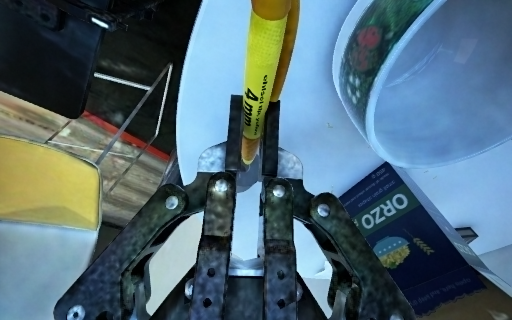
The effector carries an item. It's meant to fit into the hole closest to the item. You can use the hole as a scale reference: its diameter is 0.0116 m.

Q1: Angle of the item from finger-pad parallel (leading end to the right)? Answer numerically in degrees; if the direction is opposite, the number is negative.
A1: 0
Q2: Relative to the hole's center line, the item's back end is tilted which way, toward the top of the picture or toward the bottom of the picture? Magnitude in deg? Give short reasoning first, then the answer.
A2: Leading end at (247, 161)
50 mm back along its center line: (251, 130)
If it were straight, that would be at (268, 133)
The difference has a component of 1.6 px toward the top of the picture
At about 1.55 px/mm, that's 1.6 / 1.55 = 1.0 mm
Its back end leans asin(1.0 / 50) = 1° that way, so its leading end points toward the bottom of the picture
Answer: 1 degree up
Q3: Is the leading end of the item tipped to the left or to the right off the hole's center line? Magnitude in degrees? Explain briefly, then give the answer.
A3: Leading end at (247, 161)
50 mm back along its center line: (251, 130)
If it were straight, that would be at (268, 133)
The difference has a component of 16.0 px to the left
At about 1.67 px/mm, that's 16.0 / 1.67 = 9.6 mm
Its back end leans asin(9.6 / 50) = 11° that way, so its leading end points to the right
Answer: 11 degrees right
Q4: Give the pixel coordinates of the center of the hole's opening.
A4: (242, 165)
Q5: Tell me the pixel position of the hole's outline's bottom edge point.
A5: (242, 172)
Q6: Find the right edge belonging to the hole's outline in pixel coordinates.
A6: (249, 166)
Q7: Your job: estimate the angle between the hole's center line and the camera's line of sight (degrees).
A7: 22
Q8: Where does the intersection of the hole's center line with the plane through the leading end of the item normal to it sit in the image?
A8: (247, 158)
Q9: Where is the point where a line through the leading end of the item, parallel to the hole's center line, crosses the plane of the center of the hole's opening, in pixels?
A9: (242, 168)
